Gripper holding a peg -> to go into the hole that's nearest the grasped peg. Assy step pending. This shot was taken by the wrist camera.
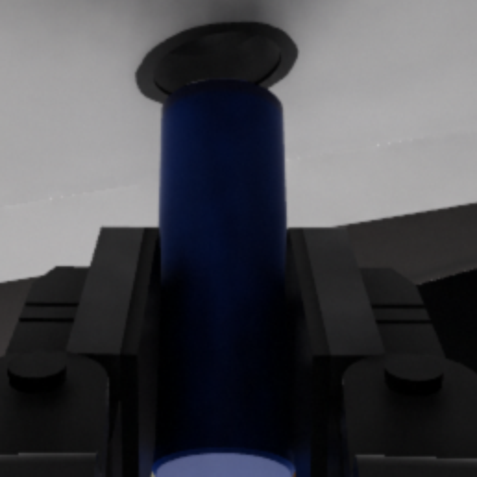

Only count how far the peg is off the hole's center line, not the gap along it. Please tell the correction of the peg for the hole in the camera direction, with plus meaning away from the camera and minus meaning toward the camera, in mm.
-4 mm

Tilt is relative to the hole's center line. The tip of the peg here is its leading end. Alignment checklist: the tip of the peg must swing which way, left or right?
left

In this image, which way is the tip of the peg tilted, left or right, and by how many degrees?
Right, 10 degrees

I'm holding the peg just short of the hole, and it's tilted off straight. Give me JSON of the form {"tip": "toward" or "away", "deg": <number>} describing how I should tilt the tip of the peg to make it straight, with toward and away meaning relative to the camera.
{"tip": "toward", "deg": 5}

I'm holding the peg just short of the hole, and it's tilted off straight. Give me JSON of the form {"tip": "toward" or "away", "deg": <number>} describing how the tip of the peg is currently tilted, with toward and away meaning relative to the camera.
{"tip": "away", "deg": 5}

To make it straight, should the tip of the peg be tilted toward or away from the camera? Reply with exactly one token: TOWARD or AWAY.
TOWARD
